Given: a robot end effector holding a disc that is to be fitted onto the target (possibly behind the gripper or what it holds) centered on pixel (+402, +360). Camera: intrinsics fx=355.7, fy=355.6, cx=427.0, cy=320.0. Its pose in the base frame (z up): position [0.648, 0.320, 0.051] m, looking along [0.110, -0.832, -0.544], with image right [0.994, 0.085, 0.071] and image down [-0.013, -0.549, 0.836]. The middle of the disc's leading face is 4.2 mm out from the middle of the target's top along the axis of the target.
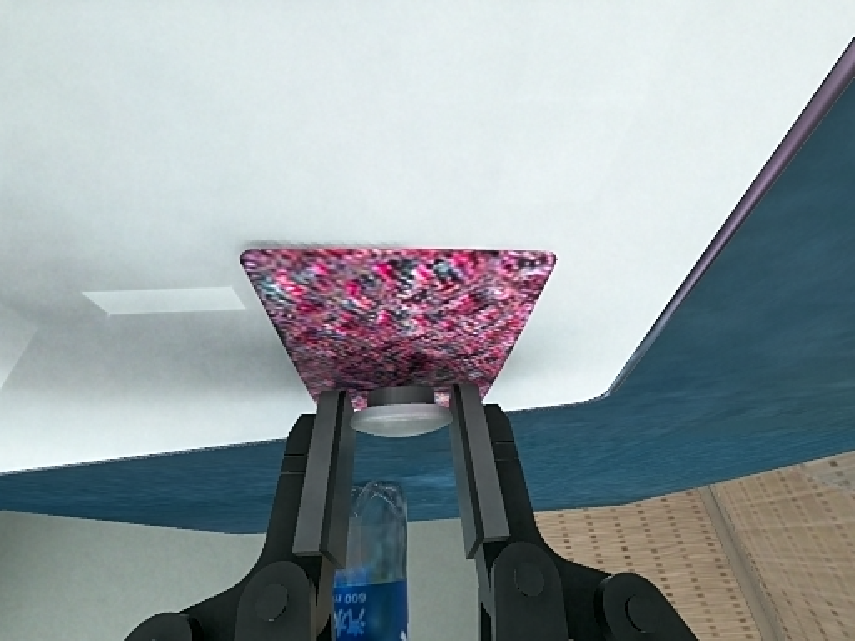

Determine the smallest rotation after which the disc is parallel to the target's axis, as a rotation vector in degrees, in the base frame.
[-12, 0, 0]
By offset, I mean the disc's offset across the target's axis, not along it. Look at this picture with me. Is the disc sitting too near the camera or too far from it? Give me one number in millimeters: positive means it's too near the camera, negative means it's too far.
-12.2 mm
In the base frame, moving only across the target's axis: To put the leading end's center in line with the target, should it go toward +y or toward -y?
+y
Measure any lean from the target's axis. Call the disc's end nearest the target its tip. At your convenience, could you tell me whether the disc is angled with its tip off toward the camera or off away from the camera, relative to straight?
Toward
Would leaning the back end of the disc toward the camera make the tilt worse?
No
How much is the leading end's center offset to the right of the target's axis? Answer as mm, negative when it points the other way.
-0.8
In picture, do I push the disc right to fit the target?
Yes
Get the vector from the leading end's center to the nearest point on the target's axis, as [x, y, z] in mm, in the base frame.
[0.3, 12.2, 0.0]
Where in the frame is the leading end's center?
(401, 392)
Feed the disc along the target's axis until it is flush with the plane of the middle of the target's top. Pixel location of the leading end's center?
(400, 379)
